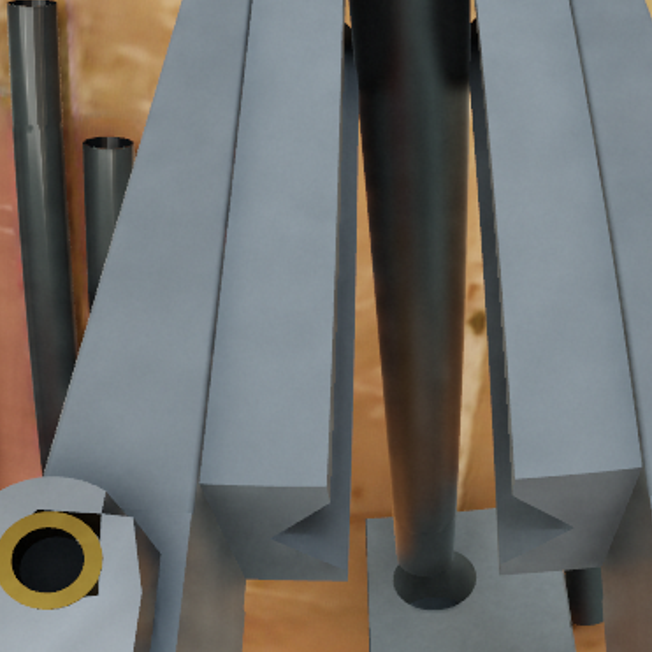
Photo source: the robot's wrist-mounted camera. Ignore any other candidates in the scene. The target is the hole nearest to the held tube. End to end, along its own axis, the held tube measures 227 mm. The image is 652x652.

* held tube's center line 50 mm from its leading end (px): [423, 467]
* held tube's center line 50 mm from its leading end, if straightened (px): [421, 430]

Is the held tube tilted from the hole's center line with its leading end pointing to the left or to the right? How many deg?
0°
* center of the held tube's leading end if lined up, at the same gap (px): [434, 554]

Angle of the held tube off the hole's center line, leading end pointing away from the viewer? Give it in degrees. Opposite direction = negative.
9

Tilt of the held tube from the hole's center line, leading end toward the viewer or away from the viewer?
away
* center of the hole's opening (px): [434, 578]

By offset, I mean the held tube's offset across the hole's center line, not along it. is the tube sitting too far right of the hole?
no

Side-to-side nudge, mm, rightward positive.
1.9 mm
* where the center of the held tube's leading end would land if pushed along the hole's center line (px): [425, 578]
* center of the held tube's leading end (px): [425, 554]
